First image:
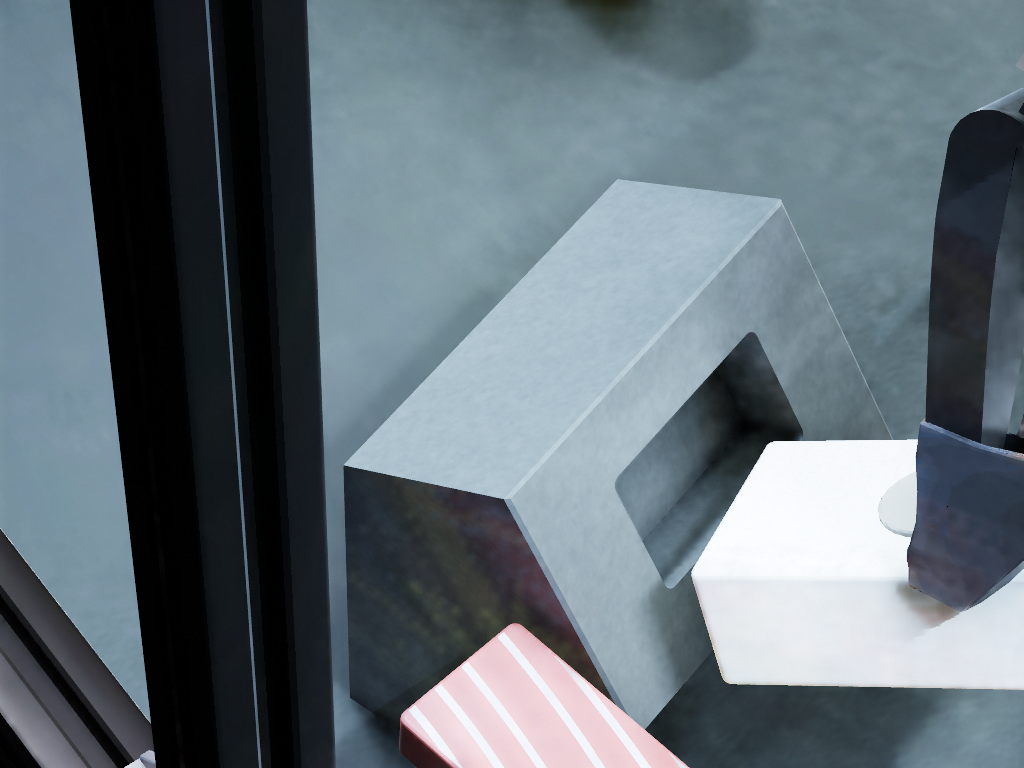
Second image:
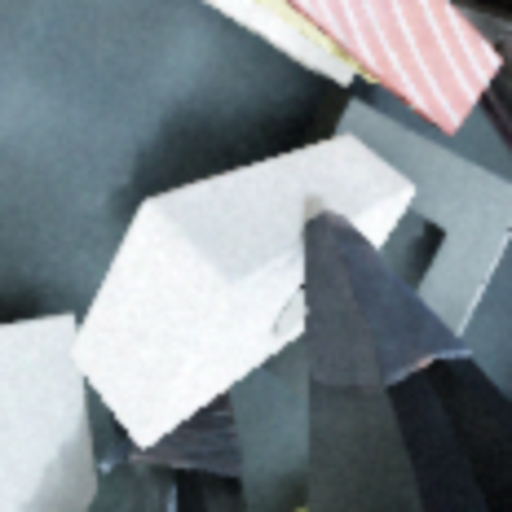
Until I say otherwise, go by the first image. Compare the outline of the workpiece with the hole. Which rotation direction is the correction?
Counterclockwise
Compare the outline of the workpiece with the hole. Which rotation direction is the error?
Clockwise
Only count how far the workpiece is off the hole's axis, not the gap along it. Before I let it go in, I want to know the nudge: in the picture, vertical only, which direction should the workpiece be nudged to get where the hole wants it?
Up
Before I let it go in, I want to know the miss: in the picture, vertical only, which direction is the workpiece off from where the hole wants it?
Down
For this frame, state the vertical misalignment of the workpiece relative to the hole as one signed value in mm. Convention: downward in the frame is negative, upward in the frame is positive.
-14.7 mm
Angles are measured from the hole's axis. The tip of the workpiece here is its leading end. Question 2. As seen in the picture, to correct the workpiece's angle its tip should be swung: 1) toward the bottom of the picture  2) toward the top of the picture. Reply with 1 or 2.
2
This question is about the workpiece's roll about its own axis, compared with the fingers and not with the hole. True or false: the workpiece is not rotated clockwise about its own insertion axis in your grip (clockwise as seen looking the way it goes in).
True
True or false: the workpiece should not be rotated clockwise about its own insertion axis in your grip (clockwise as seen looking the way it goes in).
False
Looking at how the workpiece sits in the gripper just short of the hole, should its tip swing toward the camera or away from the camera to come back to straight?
Its tip should swing 17° away from the camera.
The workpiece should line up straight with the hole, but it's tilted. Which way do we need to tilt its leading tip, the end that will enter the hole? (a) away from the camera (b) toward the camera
a
